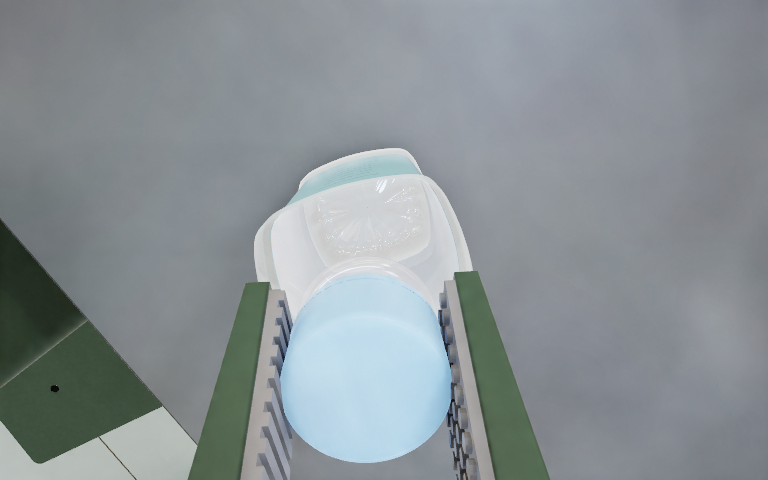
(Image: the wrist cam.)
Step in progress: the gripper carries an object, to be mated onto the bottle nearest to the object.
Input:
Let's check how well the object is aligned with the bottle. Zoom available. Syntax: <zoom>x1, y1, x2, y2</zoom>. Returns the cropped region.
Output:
<zoom>200, 160, 500, 460</zoom>
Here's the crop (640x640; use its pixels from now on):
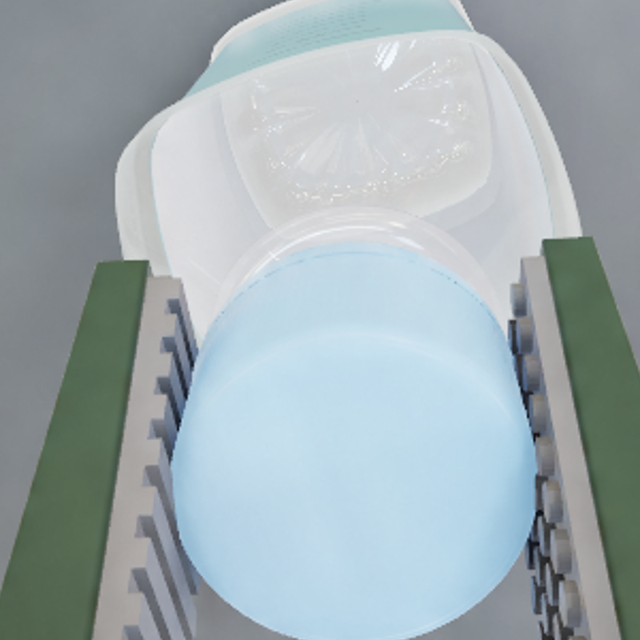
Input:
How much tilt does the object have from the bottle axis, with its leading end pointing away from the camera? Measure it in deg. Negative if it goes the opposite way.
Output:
-3
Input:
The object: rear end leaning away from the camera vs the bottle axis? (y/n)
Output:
yes
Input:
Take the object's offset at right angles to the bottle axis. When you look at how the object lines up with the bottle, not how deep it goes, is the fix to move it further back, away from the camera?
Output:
Yes
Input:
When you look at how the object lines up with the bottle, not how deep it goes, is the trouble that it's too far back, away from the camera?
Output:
No
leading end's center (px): (355, 388)
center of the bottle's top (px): (356, 352)
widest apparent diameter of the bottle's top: 302 px
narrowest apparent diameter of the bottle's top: 275 px
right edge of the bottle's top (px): (507, 351)
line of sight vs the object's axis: 29°
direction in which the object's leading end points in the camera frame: [-0.03, -0.30, 0.95]
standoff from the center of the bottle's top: 13.9 mm
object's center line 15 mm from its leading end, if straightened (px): (355, 466)
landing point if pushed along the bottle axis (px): (355, 333)
